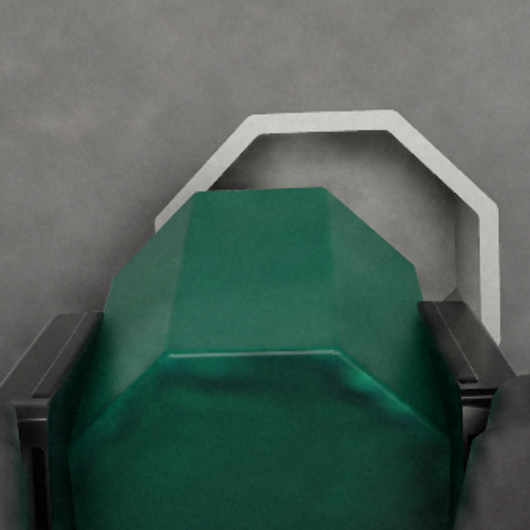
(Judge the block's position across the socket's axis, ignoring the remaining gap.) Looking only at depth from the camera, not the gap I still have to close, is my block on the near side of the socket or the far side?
It's on the far side.
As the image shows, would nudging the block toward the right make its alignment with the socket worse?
No
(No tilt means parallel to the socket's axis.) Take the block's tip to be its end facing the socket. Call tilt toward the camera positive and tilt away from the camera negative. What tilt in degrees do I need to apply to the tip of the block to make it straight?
-11.3°
